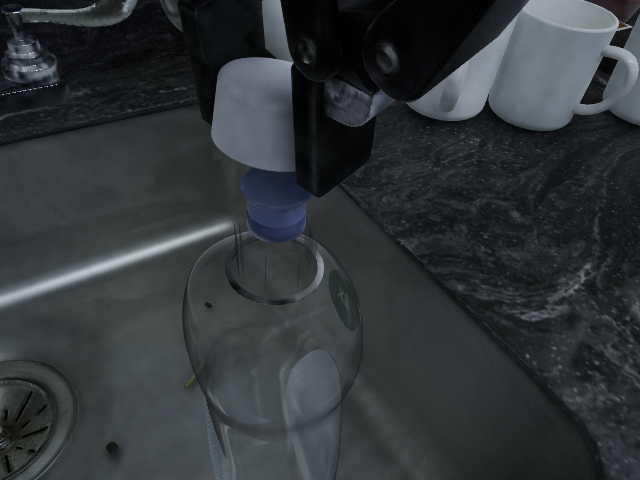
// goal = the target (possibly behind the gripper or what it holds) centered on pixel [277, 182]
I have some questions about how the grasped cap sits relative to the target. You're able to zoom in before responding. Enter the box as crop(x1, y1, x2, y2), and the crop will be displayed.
crop(160, 40, 350, 230)
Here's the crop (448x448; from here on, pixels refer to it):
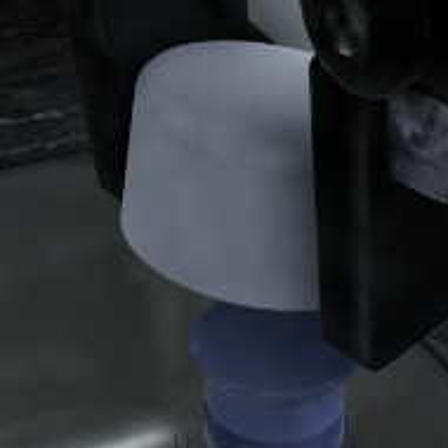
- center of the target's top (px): [277, 336]
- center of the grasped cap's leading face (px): [258, 237]
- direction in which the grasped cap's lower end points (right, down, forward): [-0.21, 0.76, 0.61]
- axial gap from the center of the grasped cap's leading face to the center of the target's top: 8.8 mm
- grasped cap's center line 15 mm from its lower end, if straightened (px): [260, 120]
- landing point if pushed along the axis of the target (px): [256, 298]
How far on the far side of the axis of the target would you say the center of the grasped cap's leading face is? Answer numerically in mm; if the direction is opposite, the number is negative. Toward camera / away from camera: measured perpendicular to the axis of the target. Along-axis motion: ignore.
7.5
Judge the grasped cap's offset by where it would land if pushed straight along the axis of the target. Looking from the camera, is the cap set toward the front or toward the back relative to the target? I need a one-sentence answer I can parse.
It is set toward the back.
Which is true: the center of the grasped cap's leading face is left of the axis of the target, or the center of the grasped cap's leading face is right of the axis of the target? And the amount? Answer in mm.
left, 2.6 mm
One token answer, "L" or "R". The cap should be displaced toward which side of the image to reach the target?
R
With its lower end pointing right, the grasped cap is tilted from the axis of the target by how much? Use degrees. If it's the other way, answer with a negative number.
-8
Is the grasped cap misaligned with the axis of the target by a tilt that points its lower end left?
yes
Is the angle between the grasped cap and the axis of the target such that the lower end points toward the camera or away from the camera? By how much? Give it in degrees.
toward, 4°
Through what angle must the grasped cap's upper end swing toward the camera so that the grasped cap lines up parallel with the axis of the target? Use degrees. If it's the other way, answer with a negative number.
4
